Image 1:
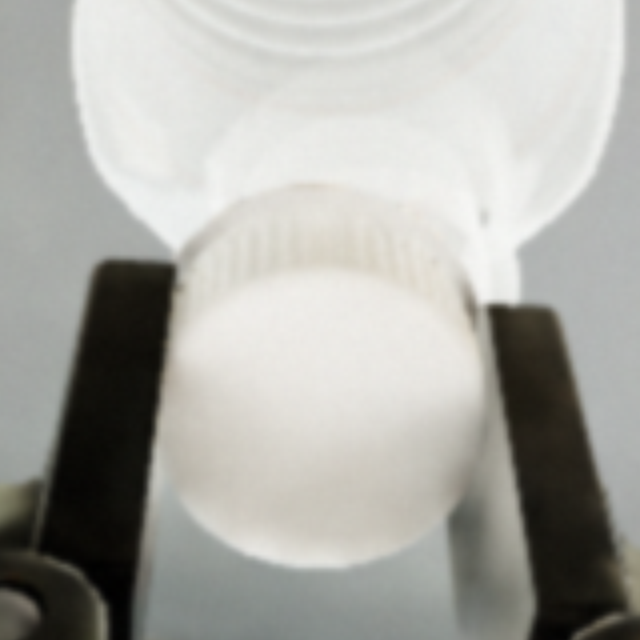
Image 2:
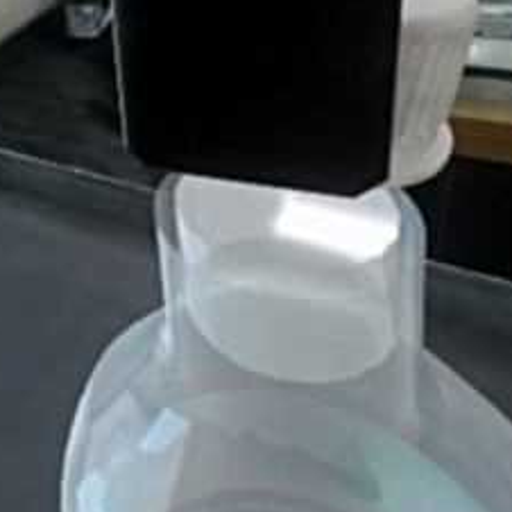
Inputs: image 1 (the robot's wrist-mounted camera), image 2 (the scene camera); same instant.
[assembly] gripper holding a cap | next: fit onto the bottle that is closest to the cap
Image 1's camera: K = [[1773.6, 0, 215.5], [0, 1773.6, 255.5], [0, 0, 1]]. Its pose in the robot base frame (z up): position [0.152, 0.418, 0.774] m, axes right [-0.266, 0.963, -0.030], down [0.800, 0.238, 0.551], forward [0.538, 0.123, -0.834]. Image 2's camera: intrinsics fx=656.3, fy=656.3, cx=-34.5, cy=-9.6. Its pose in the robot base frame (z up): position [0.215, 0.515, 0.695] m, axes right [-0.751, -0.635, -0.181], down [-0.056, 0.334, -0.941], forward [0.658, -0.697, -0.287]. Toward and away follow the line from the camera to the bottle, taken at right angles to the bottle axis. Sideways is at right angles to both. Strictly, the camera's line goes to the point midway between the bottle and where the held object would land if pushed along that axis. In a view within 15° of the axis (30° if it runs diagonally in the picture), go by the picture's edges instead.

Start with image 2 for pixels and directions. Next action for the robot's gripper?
Swing the cap's rear end 11 deg to the left, pivoting on its leading end. Move the cap 2.3 mm to the left and 4.5 mm nearer to the camera. Then slide it straight on.
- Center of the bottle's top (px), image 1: (363, 300)
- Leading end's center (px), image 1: (314, 336)
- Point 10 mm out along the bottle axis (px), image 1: (368, 370)
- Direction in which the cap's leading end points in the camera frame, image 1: [0.02, -0.38, 0.93]
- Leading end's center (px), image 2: (298, 111)
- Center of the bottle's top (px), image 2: (279, 199)
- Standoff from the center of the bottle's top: 8.4 mm
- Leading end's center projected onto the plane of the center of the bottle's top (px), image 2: (301, 177)
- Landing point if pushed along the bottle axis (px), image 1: (312, 279)
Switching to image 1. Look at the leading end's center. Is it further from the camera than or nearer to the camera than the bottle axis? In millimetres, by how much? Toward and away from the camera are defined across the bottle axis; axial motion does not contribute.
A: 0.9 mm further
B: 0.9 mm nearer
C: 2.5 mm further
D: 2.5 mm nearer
D
